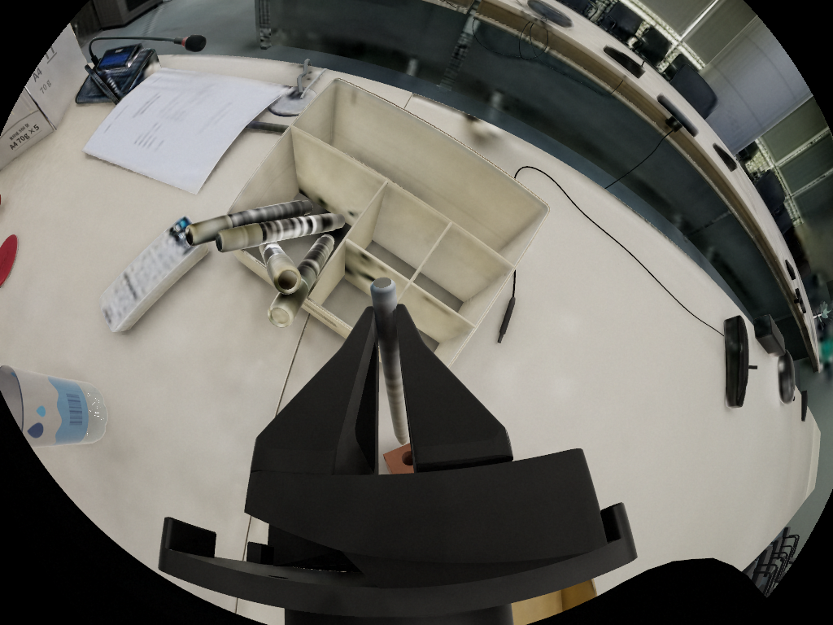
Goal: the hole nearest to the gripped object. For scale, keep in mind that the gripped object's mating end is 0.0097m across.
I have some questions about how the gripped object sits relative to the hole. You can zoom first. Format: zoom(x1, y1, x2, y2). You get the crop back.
zoom(360, 390, 460, 490)
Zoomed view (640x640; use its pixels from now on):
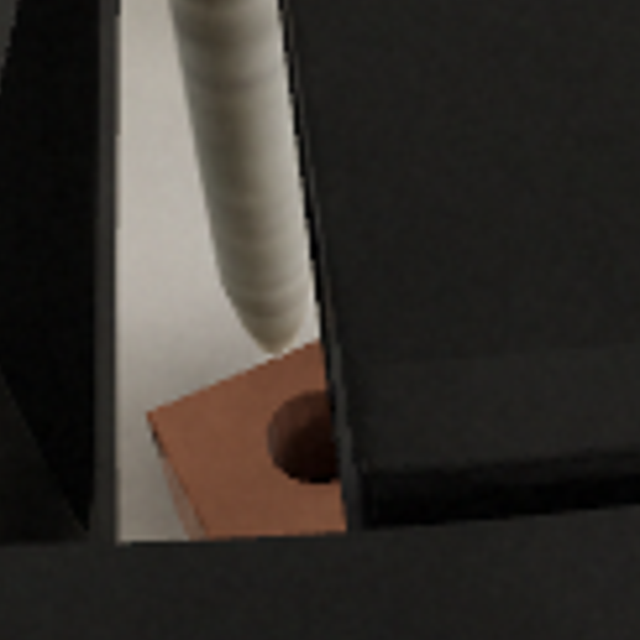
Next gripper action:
Move the gripped object 3.1 mm to the right and 1.8 mm further from the camera. Then push it straight in.
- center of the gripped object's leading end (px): (275, 334)
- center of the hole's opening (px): (318, 437)
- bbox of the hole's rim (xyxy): [265, 391, 370, 484]
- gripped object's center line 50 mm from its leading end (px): (242, 97)
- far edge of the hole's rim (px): (311, 391)
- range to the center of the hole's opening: 25.7 cm
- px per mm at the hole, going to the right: 8.1
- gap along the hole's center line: 36.5 mm
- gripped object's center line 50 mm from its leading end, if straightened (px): (239, 98)
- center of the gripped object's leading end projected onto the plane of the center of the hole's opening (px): (294, 453)
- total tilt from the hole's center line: 0°
